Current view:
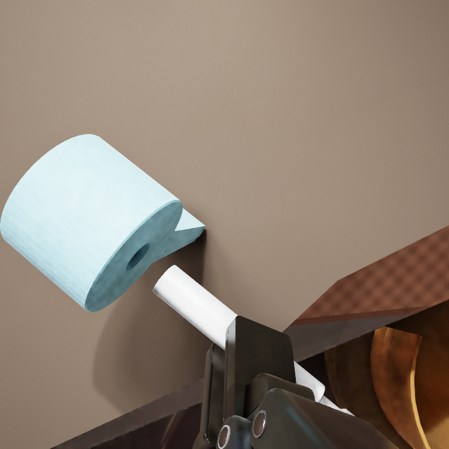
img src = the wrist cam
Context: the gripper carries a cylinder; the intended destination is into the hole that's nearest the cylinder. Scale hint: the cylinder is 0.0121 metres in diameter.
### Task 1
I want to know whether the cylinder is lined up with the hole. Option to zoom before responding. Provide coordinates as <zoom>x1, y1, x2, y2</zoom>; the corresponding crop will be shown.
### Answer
<zoom>70, 200, 250, 380</zoom>
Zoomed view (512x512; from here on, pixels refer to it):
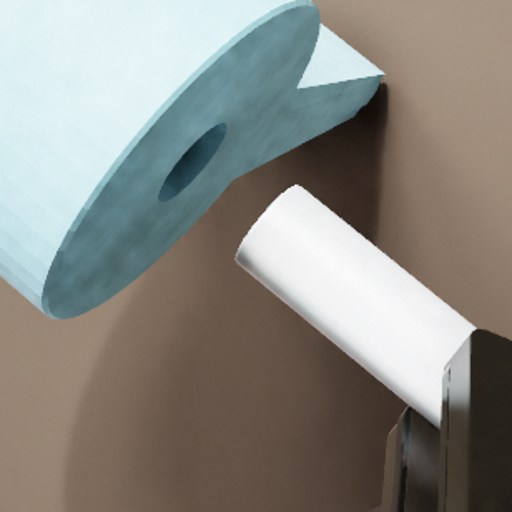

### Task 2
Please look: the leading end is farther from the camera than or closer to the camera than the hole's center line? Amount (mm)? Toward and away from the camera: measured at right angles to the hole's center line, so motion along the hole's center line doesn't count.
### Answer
closer, 3.4 mm

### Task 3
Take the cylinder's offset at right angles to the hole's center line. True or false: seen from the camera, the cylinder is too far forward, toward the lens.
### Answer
True

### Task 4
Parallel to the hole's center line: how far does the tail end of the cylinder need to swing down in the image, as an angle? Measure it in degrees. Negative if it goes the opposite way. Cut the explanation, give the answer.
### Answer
0

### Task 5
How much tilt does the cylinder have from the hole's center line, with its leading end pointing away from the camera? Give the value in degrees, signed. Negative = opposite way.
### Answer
0
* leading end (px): (266, 221)
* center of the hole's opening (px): (193, 162)
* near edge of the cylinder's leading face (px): (259, 216)
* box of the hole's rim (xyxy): [158, 122, 226, 202]
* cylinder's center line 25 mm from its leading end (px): (423, 350)
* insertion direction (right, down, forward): [-0.78, -0.61, 0.14]
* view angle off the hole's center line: 76°
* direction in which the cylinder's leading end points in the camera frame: [-0.78, -0.61, 0.14]
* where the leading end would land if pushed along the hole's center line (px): (188, 158)
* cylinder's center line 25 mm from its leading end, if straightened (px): (423, 350)
